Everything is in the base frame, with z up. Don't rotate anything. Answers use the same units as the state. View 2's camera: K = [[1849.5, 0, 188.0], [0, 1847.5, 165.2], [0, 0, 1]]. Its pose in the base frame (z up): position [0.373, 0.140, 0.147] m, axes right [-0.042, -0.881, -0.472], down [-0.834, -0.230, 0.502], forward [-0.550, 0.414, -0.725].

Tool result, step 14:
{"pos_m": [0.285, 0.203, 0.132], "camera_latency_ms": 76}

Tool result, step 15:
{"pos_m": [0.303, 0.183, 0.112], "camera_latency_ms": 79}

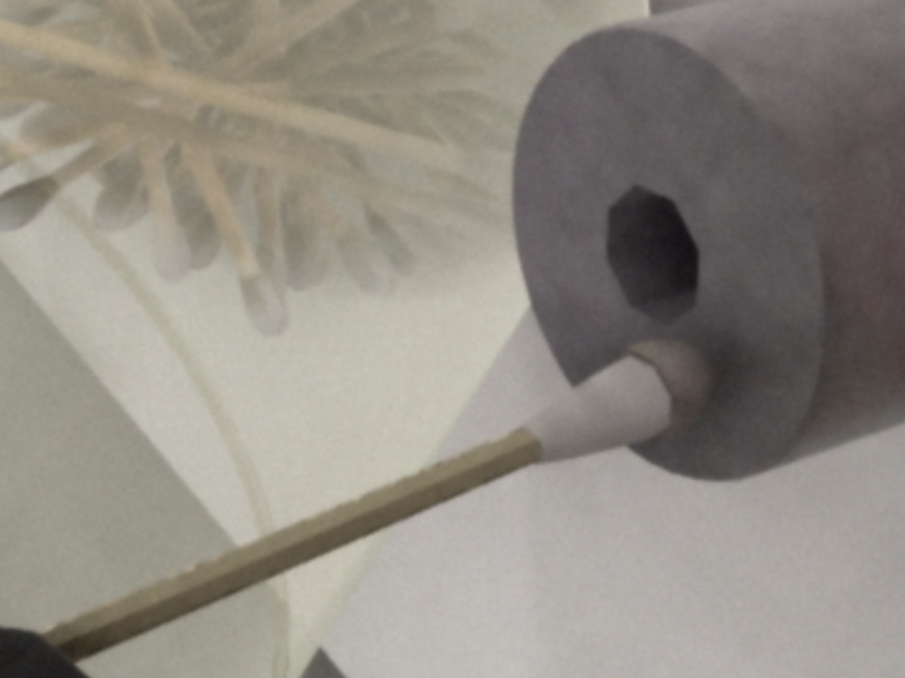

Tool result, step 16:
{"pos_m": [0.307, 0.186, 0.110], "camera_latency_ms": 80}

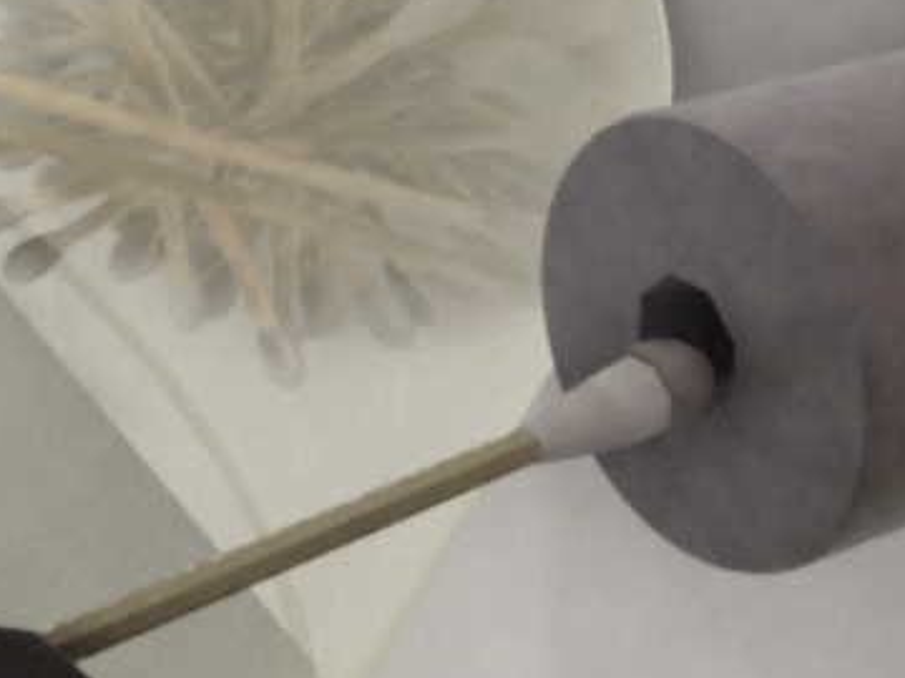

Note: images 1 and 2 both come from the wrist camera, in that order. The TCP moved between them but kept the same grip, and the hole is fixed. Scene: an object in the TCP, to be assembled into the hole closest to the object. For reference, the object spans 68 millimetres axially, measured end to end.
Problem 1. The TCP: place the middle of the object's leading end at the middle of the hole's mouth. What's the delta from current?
[0.000, 0.002, -0.002]
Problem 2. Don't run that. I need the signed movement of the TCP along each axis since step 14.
[0.022, -0.017, -0.022]
